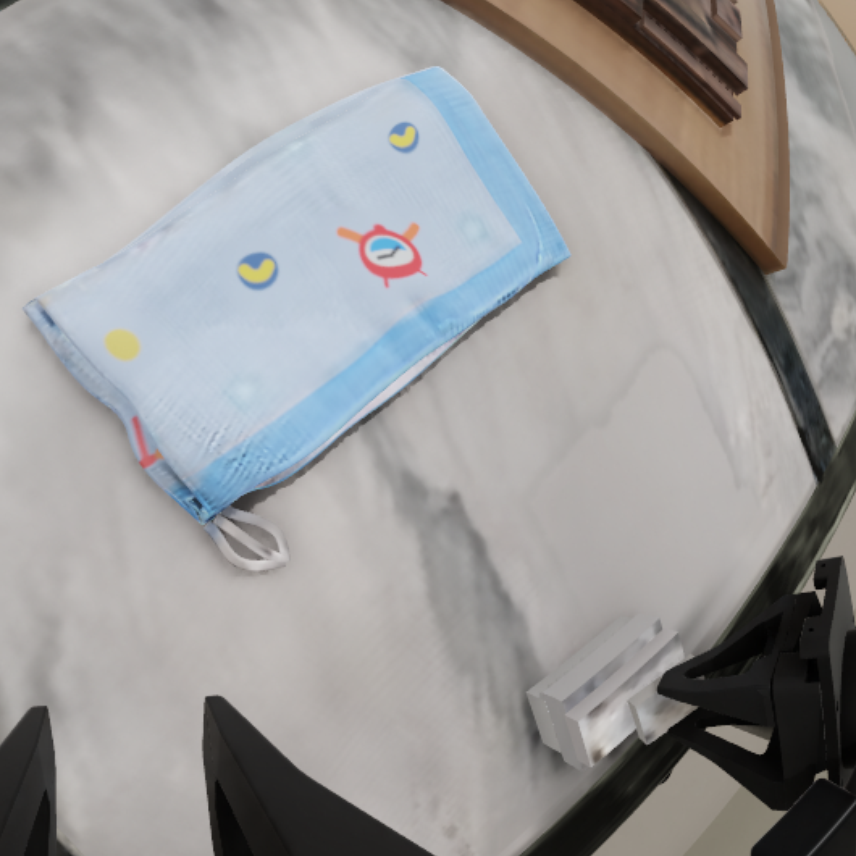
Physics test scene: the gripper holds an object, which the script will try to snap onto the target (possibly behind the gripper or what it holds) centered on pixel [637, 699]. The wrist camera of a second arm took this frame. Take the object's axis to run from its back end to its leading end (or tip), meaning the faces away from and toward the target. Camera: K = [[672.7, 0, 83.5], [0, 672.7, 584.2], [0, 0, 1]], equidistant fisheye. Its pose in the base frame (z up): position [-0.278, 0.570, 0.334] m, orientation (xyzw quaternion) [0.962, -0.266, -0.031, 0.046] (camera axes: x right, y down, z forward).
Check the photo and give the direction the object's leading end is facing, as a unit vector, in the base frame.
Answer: [0.25, -0.01, -0.97]
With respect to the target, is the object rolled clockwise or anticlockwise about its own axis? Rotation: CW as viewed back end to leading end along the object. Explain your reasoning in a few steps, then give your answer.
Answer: Across its leading end, its midline runs from [633, 719] to [695, 673]
Matched to the target, that would run from [632, 717] to [696, 675]
So it's rolled about 3° anticlockwise
Final answer: anticlockwise
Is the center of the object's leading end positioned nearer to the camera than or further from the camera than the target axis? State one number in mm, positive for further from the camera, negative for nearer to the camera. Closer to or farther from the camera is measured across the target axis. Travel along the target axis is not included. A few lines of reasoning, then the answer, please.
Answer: Leading end at [665, 696], target at [637, 699]
Gap along the axis ≈ 7.1 mm
Pushed straight on, it lands at [656, 693]
Its miss has a component of 15.6 px further from the camera
Scale that way ≈ 1.19 px/mm
Offset = 15.6 / 1.19 = 13.1 mm
Final answer: 13.1
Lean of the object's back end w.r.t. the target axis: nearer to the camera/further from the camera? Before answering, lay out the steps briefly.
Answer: If it were straight, the object would be seen about 50° from end-on
It's seen about 40° from end-on
Its back end leans 50 - 40 = 10° nearer to the camera, so its leading end points further from the camera
Final answer: nearer
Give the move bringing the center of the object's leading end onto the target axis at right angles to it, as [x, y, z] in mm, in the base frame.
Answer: [-13.4, 5.6, 0.0]
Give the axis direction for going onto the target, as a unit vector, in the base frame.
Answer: [0.00, 0.00, -1.00]
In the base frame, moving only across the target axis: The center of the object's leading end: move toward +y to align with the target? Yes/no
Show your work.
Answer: Move toward the bottom of the picture ≈ 6.1 mm, along [-0.74, -0.67, 0.00]
Move further from the camera ≈ -13.1 mm, along [0.67, -0.74, 0.00]
y: 6.1 × -0.67 + -13.1 × -0.74 = 5.6 mm
Final answer: yes
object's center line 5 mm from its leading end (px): [670, 700]
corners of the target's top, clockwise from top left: [577, 721], [678, 631], [689, 678], [590, 768]
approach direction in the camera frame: [0.04, -0.10, 0.99]
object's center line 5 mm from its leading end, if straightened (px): [671, 698]
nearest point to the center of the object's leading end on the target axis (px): [646, 702]
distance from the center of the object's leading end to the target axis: 14.5 mm
